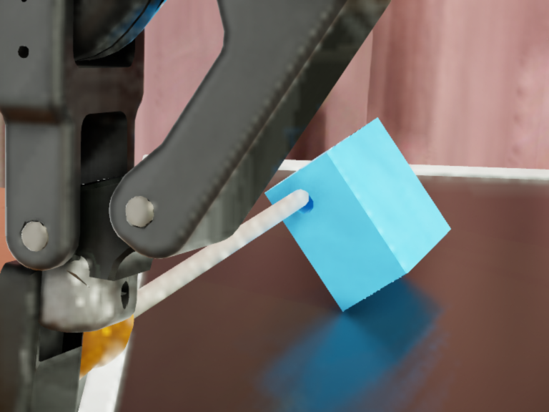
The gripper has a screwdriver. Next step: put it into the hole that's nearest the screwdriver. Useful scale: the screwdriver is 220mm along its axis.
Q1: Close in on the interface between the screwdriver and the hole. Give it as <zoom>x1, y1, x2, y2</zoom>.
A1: <zoom>260, 150, 360, 250</zoom>
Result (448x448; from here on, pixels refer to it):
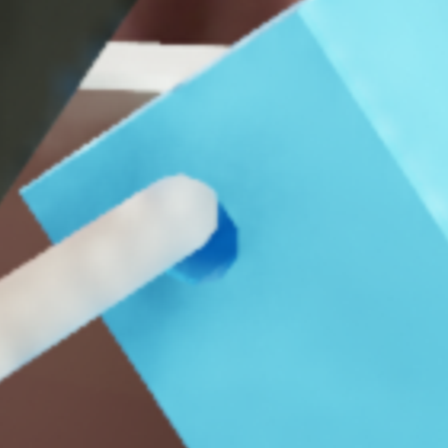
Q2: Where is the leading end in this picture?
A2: [215, 190]
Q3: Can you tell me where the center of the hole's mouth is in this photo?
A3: [194, 239]
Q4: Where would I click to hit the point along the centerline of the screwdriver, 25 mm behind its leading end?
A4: [68, 285]
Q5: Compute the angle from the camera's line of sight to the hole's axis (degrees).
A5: 25°
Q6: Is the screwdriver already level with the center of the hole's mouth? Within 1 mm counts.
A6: Yes
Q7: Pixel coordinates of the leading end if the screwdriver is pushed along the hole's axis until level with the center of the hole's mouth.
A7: [216, 190]
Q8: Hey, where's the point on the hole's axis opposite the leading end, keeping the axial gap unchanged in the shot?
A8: [193, 240]
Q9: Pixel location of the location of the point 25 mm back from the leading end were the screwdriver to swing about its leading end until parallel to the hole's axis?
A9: [71, 294]
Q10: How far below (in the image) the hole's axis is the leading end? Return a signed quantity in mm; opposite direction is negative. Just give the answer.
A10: -3.3
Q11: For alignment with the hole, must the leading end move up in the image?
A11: No
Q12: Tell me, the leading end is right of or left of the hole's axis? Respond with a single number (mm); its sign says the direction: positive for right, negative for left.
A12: 1.4
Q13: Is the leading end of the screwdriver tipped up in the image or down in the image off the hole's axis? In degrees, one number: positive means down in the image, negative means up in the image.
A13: 1
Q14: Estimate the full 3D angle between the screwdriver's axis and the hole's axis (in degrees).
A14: 1°
